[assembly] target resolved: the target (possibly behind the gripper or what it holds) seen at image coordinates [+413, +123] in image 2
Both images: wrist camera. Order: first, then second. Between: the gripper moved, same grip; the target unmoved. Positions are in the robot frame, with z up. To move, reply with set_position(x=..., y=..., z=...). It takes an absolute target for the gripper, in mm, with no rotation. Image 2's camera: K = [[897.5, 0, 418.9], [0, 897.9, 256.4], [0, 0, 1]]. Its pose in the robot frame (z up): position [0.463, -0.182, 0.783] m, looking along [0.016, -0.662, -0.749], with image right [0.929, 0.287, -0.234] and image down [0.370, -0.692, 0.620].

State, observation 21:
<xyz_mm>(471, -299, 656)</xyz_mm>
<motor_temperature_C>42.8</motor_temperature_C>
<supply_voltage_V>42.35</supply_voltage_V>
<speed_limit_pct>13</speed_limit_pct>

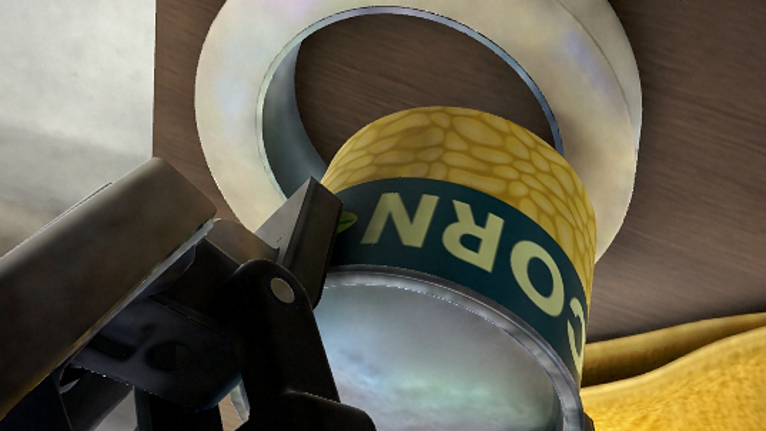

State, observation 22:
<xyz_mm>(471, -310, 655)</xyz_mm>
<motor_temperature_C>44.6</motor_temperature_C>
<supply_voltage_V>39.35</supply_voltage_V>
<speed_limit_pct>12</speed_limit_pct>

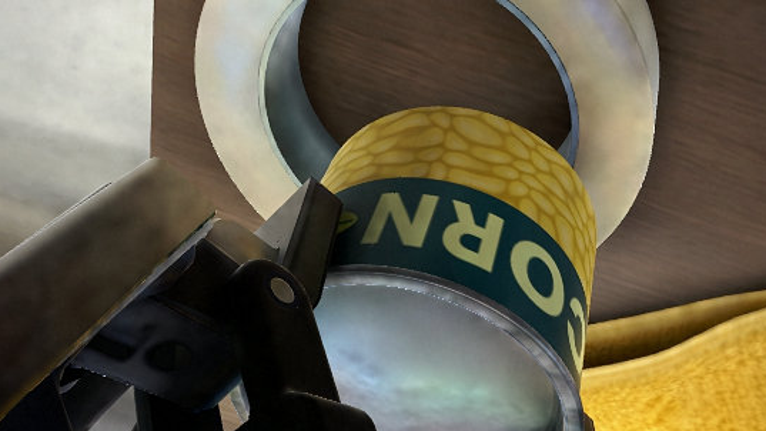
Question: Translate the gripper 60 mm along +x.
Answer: set_position(x=531, y=-310, z=655)
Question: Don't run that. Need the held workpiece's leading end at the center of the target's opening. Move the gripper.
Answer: set_position(x=453, y=-304, z=631)
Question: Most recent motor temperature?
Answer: 44.6 C
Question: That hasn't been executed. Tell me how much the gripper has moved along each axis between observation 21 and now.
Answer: (0, -11, -1)
